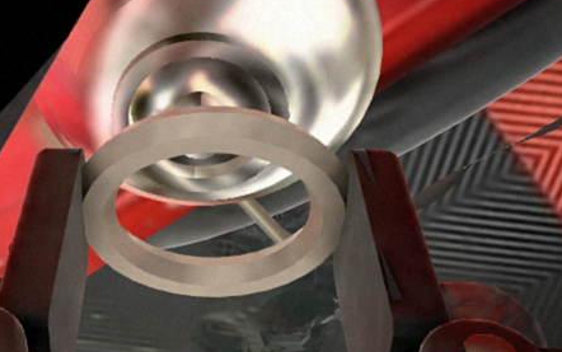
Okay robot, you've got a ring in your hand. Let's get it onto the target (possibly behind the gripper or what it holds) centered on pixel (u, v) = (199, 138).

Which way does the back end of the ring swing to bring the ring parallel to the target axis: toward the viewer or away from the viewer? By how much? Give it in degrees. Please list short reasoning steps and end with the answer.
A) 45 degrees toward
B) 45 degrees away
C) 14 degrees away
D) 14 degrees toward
Leading end at (211, 196)
10 mm back along its center line: (211, 250)
If it were straight, that would be at (211, 238)
The difference has a component of 13.7 px away from the viewer
At about 5.46 px/mm, that's 13.7 / 5.46 = 2.5 mm
Its back end leans asin(2.5 / 10) = 14° that way, so its leading end points toward the viewer
Answer: D
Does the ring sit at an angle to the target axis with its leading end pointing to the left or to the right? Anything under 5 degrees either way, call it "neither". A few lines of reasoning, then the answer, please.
Leading end at (211, 196)
10 mm back along its center line: (211, 250)
If it were straight, that would be at (211, 238)
The difference has a component of 0.1 px to the right
At about 7.09 px/mm, that's 0.1 / 7.09 = 0.0 mm
Its back end leans asin(0.0 / 10) = 0° that way
Answer: neither
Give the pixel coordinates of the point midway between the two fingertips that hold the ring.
(211, 196)
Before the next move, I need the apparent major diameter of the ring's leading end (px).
270 px
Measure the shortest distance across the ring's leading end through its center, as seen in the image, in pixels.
169 px
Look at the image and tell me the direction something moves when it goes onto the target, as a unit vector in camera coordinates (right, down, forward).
[0.08, -0.60, 0.80]
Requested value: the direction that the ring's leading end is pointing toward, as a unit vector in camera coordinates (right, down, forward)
[0.06, -0.78, 0.62]
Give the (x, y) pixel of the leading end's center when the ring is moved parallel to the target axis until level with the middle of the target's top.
(211, 136)
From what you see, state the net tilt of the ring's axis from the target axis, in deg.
15 degrees
